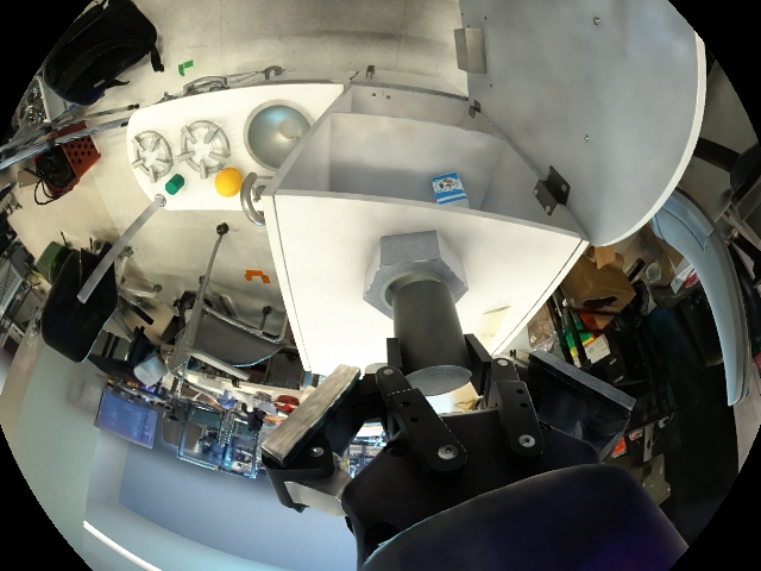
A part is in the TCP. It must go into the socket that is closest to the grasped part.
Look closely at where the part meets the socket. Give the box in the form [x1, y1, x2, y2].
[300, 200, 500, 400]
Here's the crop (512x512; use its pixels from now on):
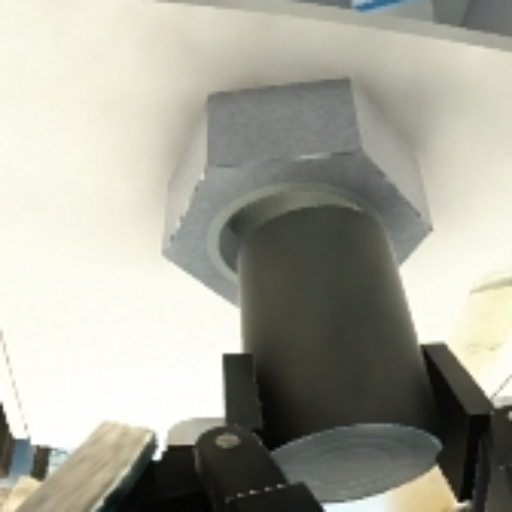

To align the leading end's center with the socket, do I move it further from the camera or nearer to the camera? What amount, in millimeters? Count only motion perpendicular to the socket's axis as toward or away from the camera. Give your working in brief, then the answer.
Leading end at (314, 257), socket at (296, 244)
Gap along the axis ≈ 6.8 mm
Pushed straight in, it lands at (312, 237)
Its miss has a component of 5.4 px nearer to the camera
Scale that way ≈ 2.24 px/mm
Offset = 5.4 / 2.24 = 2.4 mm
Answer: further, 2.4 mm

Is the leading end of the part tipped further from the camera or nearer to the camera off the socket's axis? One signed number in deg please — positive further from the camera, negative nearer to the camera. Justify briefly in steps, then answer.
Leading end at (314, 257)
50 mm back along its center line: (341, 422)
If it were straight, that would be at (325, 427)
The difference has a component of 3.5 px nearer to the camera
At about 1.73 px/mm, that's 3.5 / 1.73 = 2.0 mm
Its tail end leans asin(2.0 / 50) = 2° that way, so its leading end points further from the camera
Answer: 2
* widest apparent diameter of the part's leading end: 155 px
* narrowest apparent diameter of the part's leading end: 99 px
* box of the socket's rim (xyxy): [218, 190, 374, 289]
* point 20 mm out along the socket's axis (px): (300, 303)
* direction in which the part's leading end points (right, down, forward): [-0.04, -0.72, 0.69]
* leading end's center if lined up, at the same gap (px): (297, 264)
